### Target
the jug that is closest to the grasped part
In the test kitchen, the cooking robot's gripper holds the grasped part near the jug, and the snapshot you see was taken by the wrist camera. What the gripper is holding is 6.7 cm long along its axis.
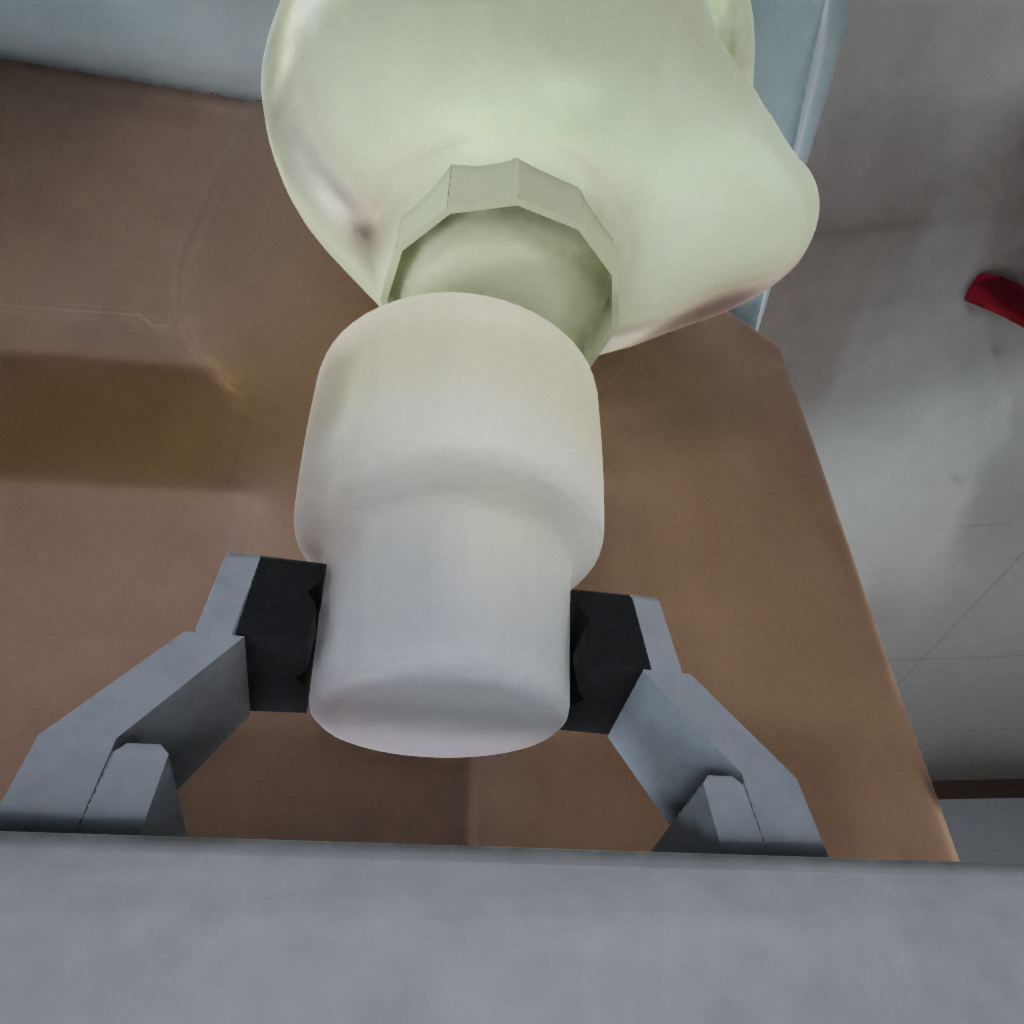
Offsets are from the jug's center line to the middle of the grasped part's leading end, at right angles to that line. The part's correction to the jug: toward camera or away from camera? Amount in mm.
Toward camera, 10.0 mm.
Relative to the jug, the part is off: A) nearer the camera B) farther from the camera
B
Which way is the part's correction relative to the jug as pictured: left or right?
Right
